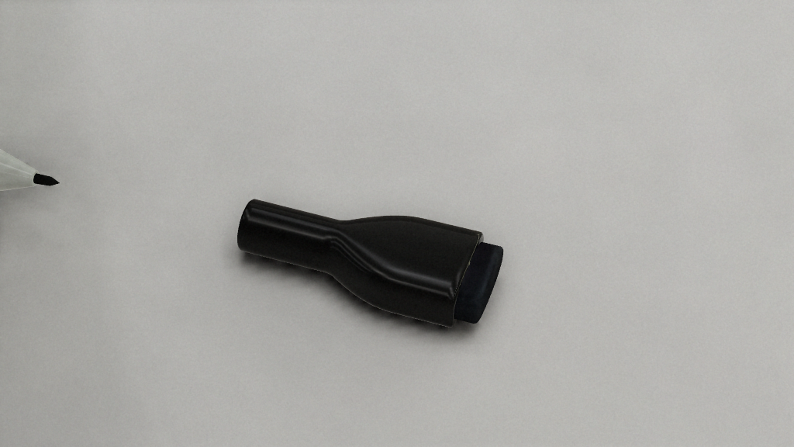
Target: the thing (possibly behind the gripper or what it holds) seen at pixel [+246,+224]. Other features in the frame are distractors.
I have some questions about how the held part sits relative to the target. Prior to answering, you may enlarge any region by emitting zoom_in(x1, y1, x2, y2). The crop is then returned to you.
zoom_in(0, 80, 360, 440)
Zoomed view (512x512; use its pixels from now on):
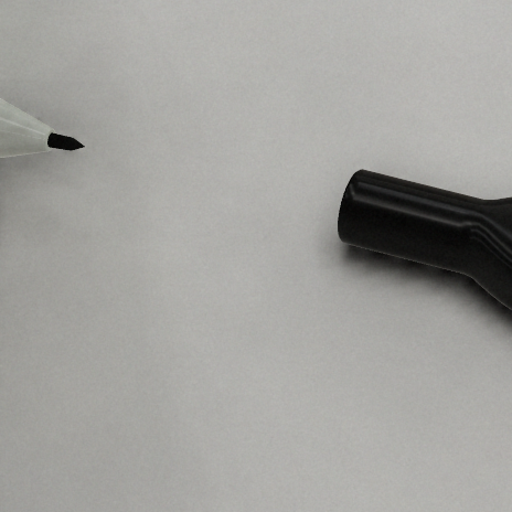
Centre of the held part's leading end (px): [85, 146]
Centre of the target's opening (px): [350, 205]
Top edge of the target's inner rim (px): [359, 173]
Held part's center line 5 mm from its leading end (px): [51, 140]
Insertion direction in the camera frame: [0.95, 0.23, -0.21]
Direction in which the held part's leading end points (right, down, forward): [0.95, 0.18, -0.25]
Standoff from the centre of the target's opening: 33.8 mm
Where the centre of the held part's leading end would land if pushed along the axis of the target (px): [326, 207]
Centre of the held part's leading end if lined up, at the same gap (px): [116, 146]
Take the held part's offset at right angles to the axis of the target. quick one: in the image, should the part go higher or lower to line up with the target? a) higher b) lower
a
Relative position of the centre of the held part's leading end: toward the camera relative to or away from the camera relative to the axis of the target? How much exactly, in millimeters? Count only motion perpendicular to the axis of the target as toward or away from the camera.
10.4 mm toward
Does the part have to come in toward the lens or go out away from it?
out
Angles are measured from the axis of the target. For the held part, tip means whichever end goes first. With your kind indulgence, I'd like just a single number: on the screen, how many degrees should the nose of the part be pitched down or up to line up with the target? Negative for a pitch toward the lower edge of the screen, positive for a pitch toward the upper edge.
-3°
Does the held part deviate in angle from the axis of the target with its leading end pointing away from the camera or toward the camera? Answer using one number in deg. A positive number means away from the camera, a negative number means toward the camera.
-3
